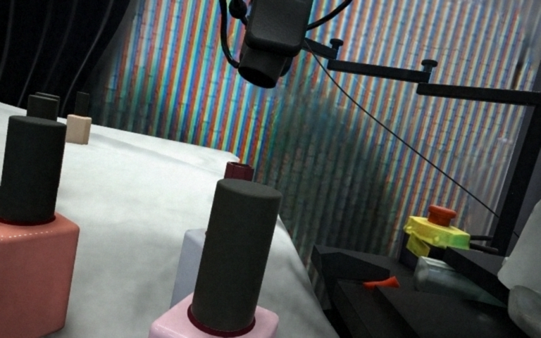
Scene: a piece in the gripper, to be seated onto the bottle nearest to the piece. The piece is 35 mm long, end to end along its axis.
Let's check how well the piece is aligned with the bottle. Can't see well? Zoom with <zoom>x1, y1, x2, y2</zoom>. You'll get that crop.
<zoom>120, 10, 320, 210</zoom>
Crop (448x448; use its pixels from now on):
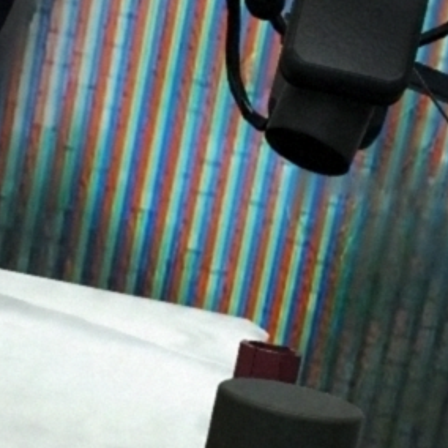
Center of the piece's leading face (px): (306,153)
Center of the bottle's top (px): (272,347)
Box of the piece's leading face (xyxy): [263, 127, 348, 177]
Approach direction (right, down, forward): [-0.22, 0.97, 0.13]
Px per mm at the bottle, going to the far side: 0.7

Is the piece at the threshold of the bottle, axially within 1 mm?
No
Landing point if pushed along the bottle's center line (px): (264,346)
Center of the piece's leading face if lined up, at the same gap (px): (314,156)

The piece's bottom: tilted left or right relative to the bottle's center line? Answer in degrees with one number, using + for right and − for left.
-10

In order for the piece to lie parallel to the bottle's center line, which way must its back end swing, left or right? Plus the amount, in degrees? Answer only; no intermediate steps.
Left, 10 degrees

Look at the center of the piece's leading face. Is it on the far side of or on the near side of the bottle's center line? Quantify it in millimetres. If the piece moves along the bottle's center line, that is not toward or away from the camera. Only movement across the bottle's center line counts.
Can't tell exactly from this view: probably between 7 mm to the near side and 3 mm to the far side. I'd look again from closer, or from another side.

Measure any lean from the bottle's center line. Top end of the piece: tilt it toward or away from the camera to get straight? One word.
toward

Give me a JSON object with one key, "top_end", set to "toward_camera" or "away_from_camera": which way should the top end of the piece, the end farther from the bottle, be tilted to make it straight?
{"top_end": "toward_camera"}
